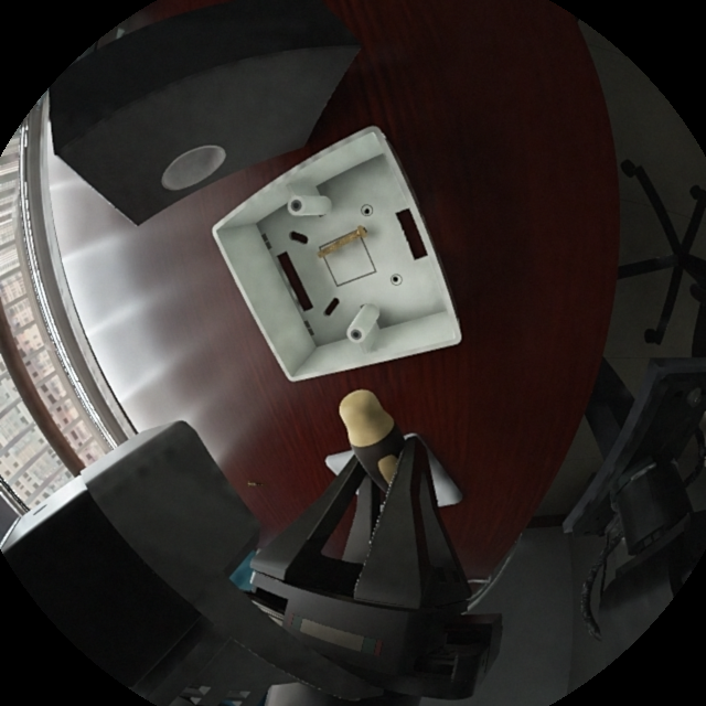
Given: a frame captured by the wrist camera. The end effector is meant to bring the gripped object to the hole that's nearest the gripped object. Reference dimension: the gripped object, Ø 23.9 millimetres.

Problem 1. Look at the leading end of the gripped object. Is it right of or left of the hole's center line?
right
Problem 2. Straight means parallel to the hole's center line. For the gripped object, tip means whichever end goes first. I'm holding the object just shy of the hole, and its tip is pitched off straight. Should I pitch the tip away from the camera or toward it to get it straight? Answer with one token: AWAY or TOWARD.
TOWARD
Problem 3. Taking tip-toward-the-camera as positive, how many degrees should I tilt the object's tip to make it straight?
4 degrees
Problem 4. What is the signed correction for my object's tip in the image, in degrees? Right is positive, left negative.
-2°
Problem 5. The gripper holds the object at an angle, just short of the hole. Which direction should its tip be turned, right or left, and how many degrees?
Left, 2 degrees
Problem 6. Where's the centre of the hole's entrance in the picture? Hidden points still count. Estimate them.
(193, 168)
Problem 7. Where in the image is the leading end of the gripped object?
(352, 395)
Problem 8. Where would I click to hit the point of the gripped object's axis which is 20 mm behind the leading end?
(372, 431)
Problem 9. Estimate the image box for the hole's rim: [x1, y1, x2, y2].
[164, 147, 223, 188]
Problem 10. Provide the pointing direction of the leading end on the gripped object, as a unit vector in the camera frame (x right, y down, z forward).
[-0.44, -0.86, -0.26]
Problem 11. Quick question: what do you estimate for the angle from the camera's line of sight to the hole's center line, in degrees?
60°
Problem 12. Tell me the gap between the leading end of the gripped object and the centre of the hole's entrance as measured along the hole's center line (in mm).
113 mm
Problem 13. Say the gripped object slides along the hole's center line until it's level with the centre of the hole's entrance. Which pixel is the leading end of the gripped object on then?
(221, 152)
